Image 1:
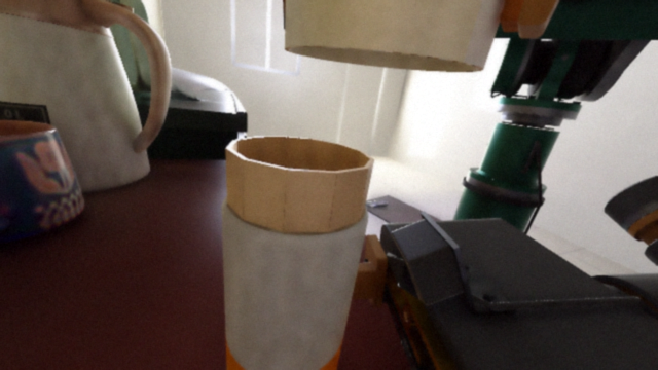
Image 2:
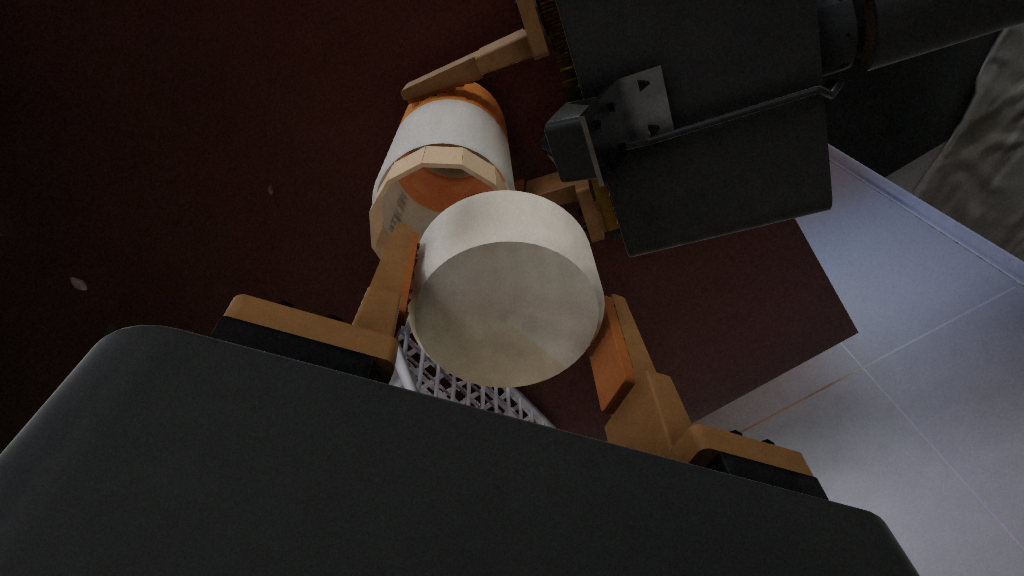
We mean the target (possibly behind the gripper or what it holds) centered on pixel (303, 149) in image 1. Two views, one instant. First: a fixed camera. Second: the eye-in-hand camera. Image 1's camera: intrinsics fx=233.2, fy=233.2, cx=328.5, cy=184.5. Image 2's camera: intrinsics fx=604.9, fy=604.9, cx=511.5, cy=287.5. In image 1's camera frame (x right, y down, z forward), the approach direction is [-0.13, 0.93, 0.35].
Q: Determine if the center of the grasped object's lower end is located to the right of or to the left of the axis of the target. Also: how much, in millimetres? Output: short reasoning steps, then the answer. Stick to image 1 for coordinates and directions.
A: Leading end at (378, 61), target at (303, 149)
Gap along the axis ≈ 28.3 mm
Pushed straight on, it lands at (360, 160)
Its miss has a component of 58.0 px to the right
Scale that way ≈ 3.05 px/mm
Offset = 58.0 / 3.05 = 19.0 mm
Answer: Right, 19.0 mm

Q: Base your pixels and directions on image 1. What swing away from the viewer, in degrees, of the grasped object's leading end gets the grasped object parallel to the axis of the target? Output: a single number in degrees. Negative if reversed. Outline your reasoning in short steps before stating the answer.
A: If it were straight, the grasped object would be seen about 99° from end-on
It's seen about 94° from end-on
Its tail end leans 99 - 94 = 5° toward the viewer, so its leading end points away from the viewer
Answer: -5

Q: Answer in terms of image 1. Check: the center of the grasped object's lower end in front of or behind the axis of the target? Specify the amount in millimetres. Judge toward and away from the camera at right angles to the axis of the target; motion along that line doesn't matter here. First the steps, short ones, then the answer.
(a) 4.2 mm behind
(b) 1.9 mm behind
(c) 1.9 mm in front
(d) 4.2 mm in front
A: Image 1: leading end at (378, 61), target at (303, 149)
Image 2: leading end at (504, 271), target at (441, 232)
Let g be the gap along the axis, d the offset away from image 1's camera, and s the offset to the right in image 1
s ≈ 19.0 mm
In image 1 it looks 26.2 mm out along the axis: 0.98 g + 0.21 d - 0.03 s = 26.2
In image 2 it looks 8.7 mm out along the axis: 0.42 g - 0.83 d - 0.35 s = 8.7
Solving: g = 28.2 mm, d = -4.2 mm
Answer: d

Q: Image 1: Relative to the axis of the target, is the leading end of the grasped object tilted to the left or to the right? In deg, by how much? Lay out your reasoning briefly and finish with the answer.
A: Leading end at (378, 61)
10 mm back along its center line: (385, 18)
If it were straight, that would be at (386, 19)
The difference has a component of 0.9 px to the left
At about 3.82 px/mm, that's 0.9 / 3.82 = 0.2 mm
Its tail end leans asin(0.2 / 10) = 1° that way, so its leading end points to the right
Answer: Right, 1 deg
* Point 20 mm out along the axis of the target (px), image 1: (309, 85)
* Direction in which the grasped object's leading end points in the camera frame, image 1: [-0.10, 0.90, 0.42]
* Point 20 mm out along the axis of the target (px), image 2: (438, 260)
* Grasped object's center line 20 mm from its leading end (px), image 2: (506, 313)
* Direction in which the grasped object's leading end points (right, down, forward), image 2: [-0.04, -0.57, 0.82]
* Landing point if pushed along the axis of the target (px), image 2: (501, 230)

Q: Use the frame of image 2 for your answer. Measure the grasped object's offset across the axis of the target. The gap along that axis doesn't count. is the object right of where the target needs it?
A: yes

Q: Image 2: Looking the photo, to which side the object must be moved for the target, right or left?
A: Left

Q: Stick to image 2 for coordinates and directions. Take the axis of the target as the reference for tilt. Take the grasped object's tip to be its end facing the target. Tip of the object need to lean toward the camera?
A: No

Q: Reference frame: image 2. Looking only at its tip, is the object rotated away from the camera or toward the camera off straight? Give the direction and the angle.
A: Toward the camera, 5°
